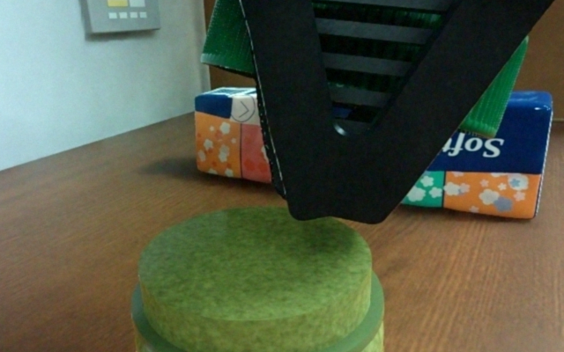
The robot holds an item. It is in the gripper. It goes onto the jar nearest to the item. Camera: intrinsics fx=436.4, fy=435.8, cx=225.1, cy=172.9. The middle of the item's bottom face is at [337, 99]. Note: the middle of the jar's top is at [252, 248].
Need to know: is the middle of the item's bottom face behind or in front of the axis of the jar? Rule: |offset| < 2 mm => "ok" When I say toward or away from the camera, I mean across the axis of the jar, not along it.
behind
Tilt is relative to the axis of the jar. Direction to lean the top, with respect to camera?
Toward the camera.
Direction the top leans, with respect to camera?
Away from the camera.
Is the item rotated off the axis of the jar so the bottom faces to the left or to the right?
left
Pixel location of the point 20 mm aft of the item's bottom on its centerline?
[364, 12]
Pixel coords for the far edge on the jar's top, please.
[259, 204]
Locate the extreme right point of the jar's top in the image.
[371, 248]
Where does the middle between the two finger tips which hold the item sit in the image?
[333, 186]
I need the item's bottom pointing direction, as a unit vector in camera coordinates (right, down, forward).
[-0.25, 0.95, 0.20]
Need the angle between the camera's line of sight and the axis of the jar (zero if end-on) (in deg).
61.7 deg
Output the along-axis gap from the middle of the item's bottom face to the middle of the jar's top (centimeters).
3.69 cm
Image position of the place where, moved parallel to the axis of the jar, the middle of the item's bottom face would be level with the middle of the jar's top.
[335, 240]
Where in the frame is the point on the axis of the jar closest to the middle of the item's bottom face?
[243, 106]
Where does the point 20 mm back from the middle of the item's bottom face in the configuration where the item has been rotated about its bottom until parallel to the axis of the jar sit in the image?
[337, 8]
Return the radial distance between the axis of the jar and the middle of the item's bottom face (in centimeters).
2.19 cm
